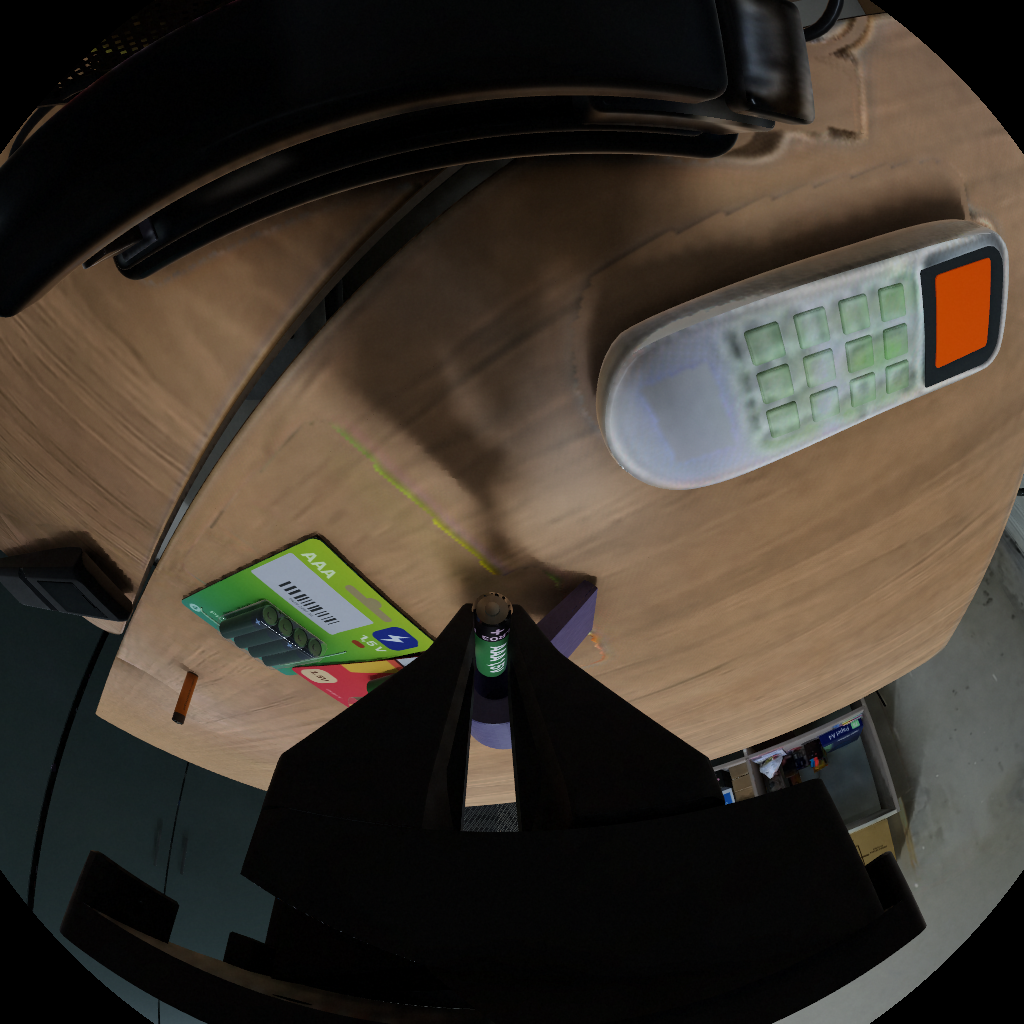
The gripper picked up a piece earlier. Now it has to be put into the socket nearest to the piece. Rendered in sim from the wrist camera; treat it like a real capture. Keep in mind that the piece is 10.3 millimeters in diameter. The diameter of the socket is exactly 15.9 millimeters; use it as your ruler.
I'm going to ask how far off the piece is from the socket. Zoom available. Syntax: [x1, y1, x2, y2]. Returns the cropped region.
[400, 580, 550, 730]
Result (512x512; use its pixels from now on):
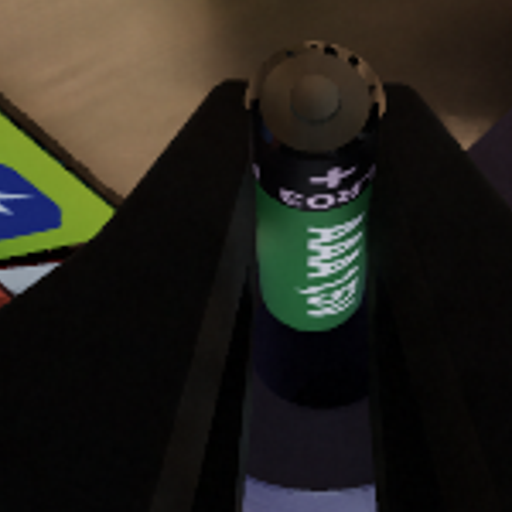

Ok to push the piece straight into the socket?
No. Swing the piece's back end 5° left and 10° to the far side, pivoting on its leading end. Move the piece 3 mm to the near side. Then slide it straight in.
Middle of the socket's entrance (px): (325, 338)
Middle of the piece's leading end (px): (312, 283)
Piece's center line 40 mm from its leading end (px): (314, 120)
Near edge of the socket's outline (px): (344, 406)
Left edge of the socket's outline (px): (249, 357)
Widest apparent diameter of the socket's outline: 156 px
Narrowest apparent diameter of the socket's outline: 137 px
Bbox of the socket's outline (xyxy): [248, 270, 402, 408]
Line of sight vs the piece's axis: 18°
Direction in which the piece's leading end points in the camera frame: [-0.05, 0.62, 0.79]
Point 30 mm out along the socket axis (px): (286, 196)
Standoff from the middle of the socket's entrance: 8 mm
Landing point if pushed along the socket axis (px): (321, 315)
